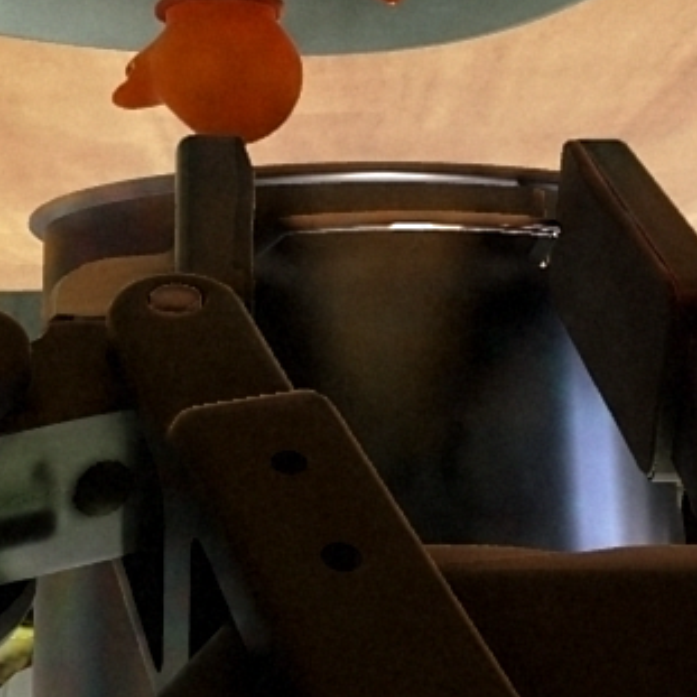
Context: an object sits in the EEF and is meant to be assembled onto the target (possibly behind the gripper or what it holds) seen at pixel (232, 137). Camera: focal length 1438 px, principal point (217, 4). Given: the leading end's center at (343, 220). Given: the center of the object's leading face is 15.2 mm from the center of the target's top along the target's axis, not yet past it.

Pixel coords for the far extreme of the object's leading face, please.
(334, 261)
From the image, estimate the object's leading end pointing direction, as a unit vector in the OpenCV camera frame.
[-0.01, -0.95, 0.30]
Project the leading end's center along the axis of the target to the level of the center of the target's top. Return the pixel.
(341, 123)
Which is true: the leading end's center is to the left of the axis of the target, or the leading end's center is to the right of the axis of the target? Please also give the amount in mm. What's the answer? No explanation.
17.3 mm right
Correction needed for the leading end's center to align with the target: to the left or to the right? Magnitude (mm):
17.3 mm left
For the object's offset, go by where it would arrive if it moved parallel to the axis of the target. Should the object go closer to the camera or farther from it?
Farther
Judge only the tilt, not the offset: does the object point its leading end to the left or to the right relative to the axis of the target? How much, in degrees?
0 deg
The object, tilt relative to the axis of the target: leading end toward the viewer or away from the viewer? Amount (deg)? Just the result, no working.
1 deg toward
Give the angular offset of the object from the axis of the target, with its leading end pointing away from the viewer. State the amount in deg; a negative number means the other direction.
-1
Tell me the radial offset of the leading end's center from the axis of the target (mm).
19.5
